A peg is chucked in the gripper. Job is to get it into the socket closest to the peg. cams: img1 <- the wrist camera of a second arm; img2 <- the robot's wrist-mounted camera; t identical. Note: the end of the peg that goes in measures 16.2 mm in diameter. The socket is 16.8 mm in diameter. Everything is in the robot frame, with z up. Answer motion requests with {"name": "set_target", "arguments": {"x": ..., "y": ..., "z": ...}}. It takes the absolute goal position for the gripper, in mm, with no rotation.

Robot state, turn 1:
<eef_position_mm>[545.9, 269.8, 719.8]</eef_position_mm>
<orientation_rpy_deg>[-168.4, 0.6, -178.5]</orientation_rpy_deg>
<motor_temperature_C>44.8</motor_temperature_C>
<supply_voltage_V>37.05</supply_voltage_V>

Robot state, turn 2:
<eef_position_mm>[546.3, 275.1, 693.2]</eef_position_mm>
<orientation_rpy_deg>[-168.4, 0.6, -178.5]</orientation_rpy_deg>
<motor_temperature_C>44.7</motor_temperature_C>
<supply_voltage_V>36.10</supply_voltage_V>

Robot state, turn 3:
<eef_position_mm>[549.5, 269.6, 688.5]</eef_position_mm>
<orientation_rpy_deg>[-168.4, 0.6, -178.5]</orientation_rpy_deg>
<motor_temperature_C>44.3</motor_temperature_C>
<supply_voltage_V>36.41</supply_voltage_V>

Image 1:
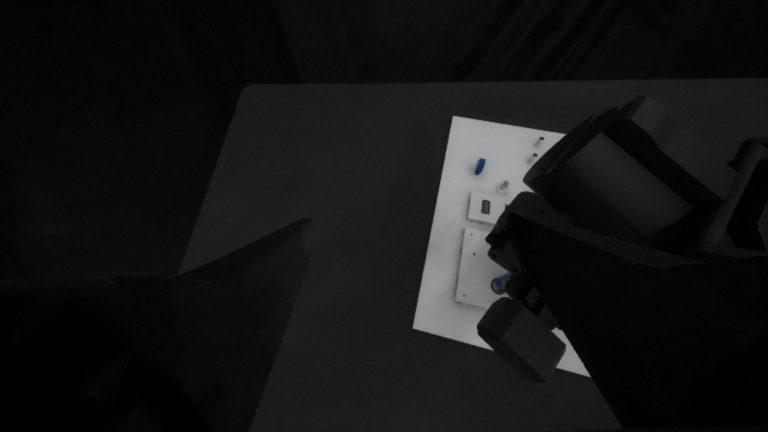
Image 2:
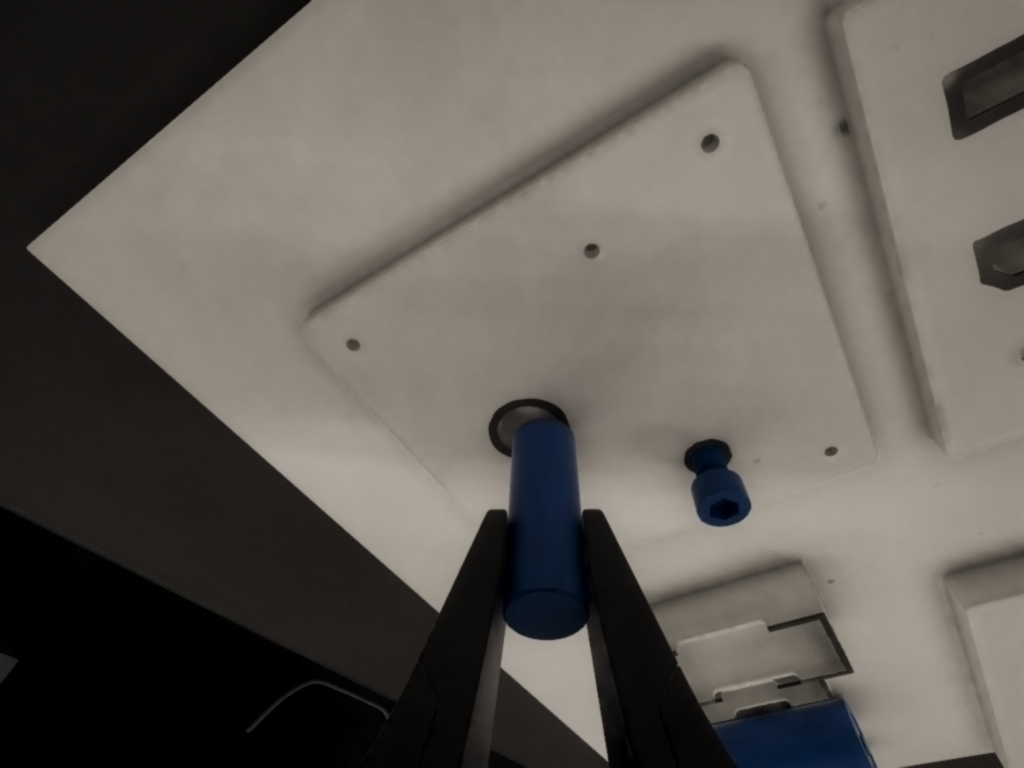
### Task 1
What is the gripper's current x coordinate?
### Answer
549.5 mm

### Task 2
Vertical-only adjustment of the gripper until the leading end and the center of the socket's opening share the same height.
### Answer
{"name": "set_target", "arguments": {"x": 549.5, "y": 269.6, "z": 682.8}}

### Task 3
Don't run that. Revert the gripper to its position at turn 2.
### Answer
{"name": "set_target", "arguments": {"x": 546.3, "y": 275.1, "z": 693.2}}

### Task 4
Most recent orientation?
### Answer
[-168.4, 0.6, -178.5]
